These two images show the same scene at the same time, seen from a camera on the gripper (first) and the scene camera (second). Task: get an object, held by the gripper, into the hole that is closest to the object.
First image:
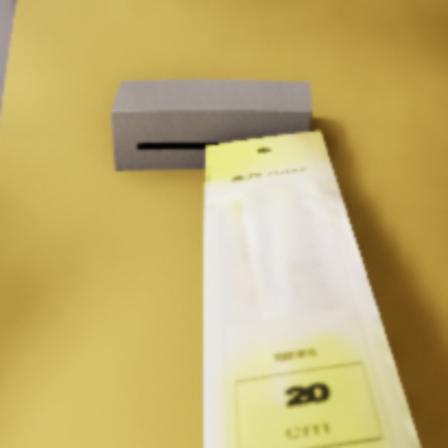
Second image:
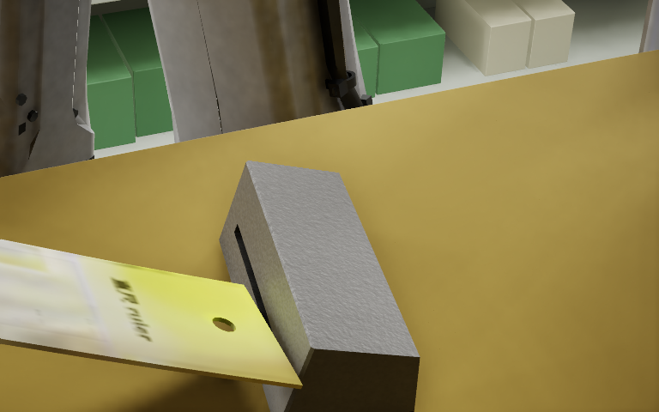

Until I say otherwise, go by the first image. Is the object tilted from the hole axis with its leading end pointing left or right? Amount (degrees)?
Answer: 2° left
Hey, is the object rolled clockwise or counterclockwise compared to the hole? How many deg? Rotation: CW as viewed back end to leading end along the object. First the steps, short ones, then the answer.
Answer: Across its leading end, its midline runs from x=206, y=147 to x=320, y=132
Matched to the hole, that would run from x=205, y=139 to x=320, y=140
So it's rolled about 9° counterclockwise
Answer: 9° counterclockwise
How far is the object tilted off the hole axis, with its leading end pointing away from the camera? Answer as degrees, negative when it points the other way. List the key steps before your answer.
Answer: If it were straight, the object would be seen about 29° from end-on
It's seen about 19° from end-on
Its back end leans 29 - 19 = 10° closer to the camera, so its leading end points farther from the camera
Answer: 10
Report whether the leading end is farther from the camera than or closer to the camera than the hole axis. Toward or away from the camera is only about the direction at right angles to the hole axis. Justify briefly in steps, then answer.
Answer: The first image: leading end at x=263, y=139, hole at x=194, y=145
The second image: leading end at x=270, y=334, hole at x=252, y=280
Let g be the gap along the axis, d the offset away from the first image's camera, and s the offset to the right in the first image
s ≈ 22.1 mm
In the first image it looks -5.0 mm out along the axis: 0.49 g + 0.87 d - 0.07 s = -5.0
In the second image it looks -4.9 mm out along the axis: 0.94 g + 0.22 d - 0.25 s = -4.9
Solving: g = 1.8 mm, d = -5.0 mm
Answer: Closer
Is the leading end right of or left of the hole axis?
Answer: Right
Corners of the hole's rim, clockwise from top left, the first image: x=136, y=142, x=253, y=142, x=253, y=149, x=136, y=150
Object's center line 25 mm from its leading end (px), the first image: x=267, y=166
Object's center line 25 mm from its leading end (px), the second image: x=162, y=313
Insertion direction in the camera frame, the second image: [0.92, 0.11, 0.38]
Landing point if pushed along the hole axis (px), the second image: x=279, y=334
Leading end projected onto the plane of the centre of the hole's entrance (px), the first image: x=263, y=136
